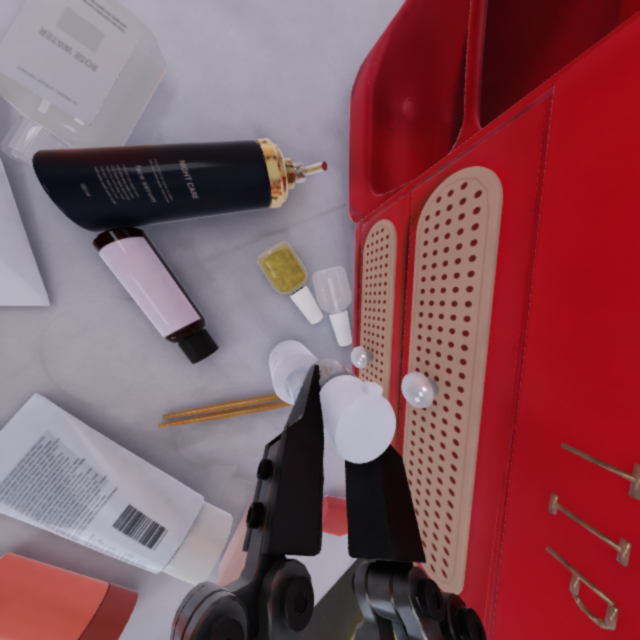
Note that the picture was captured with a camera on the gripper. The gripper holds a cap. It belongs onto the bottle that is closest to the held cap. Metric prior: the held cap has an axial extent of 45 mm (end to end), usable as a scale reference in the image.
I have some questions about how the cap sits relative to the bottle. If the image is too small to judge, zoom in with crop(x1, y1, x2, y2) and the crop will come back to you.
crop(260, 290, 430, 460)
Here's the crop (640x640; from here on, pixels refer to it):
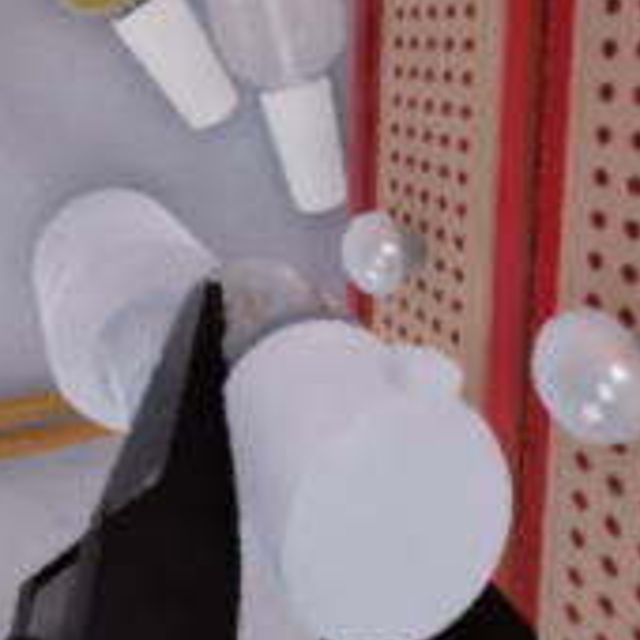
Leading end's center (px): (241, 342)
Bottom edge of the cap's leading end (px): (242, 425)
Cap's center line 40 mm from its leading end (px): (378, 500)
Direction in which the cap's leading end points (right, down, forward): [-0.30, -0.08, 0.95]
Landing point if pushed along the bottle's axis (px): (215, 310)
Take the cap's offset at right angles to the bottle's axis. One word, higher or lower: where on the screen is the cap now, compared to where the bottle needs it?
higher
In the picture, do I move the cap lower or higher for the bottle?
Move it lower in the picture.
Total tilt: 1°
